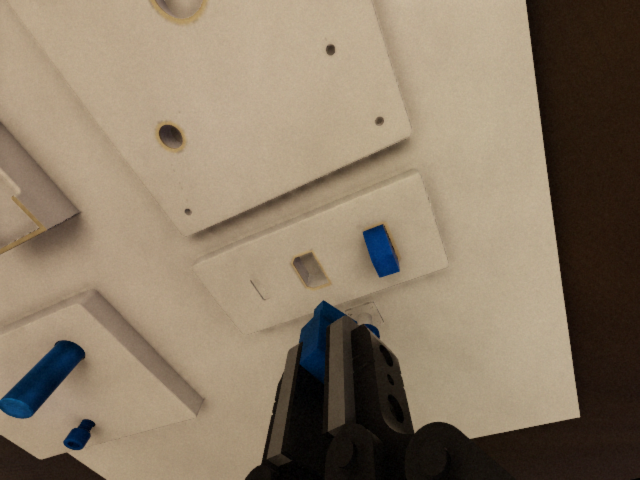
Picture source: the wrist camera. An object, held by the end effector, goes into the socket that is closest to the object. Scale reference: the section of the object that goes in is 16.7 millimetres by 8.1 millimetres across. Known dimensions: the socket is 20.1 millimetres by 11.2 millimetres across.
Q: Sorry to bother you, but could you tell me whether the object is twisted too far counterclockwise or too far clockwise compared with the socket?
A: Counterclockwise
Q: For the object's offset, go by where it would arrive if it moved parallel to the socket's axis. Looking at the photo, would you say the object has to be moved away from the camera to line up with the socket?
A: Yes
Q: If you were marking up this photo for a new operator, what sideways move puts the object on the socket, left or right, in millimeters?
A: Left, 12 mm
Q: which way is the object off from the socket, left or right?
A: right
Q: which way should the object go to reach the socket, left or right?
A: left
